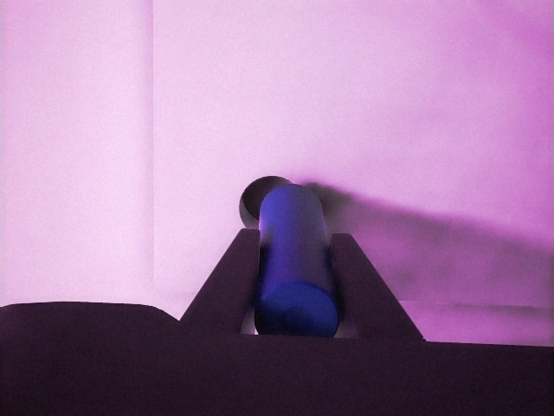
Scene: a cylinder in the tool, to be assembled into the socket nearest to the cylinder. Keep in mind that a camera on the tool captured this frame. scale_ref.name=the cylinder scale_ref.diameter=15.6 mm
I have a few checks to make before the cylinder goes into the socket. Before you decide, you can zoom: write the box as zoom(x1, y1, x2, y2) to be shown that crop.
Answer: zoom(190, 130, 410, 350)
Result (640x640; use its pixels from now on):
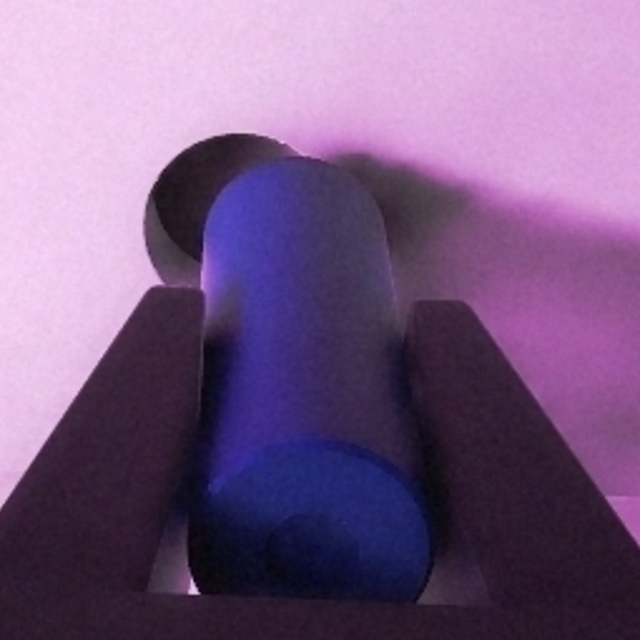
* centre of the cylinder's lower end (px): (294, 239)
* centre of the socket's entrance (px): (240, 227)
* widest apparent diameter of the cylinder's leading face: 181 px
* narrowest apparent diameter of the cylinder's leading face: 166 px
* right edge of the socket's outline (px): (335, 223)
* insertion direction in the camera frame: [0.00, -0.27, 0.96]
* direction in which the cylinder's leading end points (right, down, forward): [0.00, -0.39, 0.92]
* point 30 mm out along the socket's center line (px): (238, 339)
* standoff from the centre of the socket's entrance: 4.5 mm
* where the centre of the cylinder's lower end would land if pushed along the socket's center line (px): (293, 224)

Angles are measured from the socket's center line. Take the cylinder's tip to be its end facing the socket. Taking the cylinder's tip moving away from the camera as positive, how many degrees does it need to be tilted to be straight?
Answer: 7.2°

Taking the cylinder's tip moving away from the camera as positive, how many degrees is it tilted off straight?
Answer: -7.2°

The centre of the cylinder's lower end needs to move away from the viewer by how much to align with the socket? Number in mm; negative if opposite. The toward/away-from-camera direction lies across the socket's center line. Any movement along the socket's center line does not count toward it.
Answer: 0.1

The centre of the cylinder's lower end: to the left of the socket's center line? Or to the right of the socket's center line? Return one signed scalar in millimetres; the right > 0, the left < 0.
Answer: 4.7

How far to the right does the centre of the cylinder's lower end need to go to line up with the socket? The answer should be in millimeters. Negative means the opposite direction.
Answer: -4.7
